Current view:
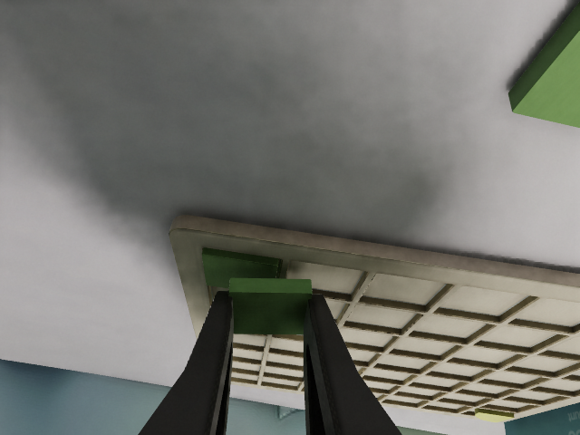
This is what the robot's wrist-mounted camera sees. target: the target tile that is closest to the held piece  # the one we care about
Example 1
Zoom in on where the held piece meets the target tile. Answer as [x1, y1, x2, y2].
[140, 150, 400, 410]
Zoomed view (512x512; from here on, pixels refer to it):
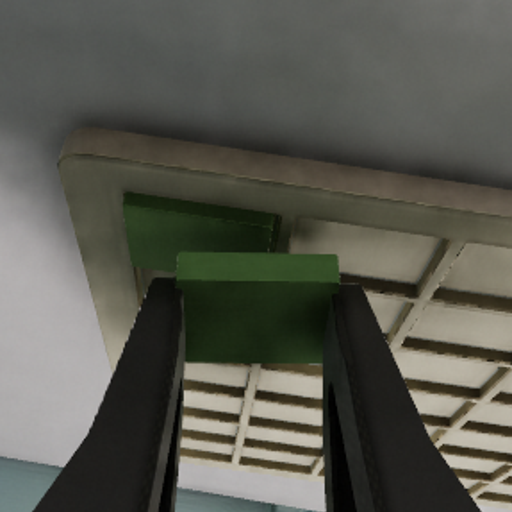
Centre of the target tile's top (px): (196, 248)
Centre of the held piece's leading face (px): (256, 297)
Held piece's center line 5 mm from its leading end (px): (256, 323)
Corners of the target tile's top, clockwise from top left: (120, 204), (273, 228), (262, 287), (130, 267)
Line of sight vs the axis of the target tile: 66°
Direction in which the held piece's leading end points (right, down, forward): [-0.02, -0.72, 0.69]
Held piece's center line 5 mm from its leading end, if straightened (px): (252, 325)
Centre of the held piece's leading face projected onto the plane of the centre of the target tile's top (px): (264, 247)
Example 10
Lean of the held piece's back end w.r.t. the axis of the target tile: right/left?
Right
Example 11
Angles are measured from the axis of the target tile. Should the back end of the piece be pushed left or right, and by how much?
Left, 6°
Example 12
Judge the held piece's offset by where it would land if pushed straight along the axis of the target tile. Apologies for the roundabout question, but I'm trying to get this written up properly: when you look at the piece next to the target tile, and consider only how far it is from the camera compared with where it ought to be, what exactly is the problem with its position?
It's too close to the camera
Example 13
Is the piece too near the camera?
Yes
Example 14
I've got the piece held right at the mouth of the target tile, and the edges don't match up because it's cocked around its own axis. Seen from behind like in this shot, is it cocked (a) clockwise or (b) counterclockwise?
b
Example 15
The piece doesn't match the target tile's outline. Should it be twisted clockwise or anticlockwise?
clockwise
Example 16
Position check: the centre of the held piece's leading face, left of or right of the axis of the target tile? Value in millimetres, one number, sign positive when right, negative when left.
11.5
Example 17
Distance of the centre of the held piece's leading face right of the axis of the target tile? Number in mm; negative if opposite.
11.5
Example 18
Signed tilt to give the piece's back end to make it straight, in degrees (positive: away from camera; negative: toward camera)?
+12°
